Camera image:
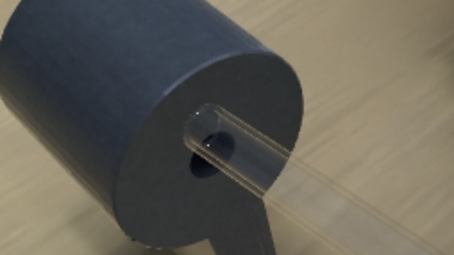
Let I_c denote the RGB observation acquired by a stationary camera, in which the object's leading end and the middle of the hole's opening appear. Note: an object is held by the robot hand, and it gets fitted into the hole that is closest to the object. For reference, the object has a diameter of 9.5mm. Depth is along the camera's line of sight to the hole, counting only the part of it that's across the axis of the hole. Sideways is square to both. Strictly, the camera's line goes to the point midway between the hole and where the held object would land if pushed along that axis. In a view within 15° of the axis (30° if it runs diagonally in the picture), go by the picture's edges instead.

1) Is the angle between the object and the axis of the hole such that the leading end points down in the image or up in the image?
down
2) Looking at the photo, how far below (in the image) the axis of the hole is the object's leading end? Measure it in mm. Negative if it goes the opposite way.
-2.9
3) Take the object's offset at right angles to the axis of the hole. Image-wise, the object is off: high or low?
High
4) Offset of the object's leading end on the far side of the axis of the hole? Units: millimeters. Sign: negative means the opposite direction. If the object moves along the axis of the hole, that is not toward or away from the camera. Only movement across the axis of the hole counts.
-11.5
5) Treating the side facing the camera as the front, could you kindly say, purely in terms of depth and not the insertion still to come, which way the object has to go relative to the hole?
Toward the back
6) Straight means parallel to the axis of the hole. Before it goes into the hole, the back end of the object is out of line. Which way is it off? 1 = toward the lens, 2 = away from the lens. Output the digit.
1
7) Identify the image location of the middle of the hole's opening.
(212, 155)
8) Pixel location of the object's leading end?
(202, 126)
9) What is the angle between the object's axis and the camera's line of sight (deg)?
49°
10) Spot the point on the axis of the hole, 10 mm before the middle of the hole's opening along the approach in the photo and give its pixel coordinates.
(244, 183)
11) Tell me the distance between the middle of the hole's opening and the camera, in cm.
23.2 cm
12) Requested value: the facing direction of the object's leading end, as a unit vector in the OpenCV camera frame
[-0.55, -0.43, 0.72]
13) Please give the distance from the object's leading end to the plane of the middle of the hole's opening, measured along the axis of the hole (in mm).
2.4 mm
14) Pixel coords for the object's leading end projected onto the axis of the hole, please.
(220, 161)
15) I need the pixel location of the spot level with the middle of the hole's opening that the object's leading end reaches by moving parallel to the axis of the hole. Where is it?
(195, 119)
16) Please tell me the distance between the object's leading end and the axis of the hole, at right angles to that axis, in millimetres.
11.8 mm
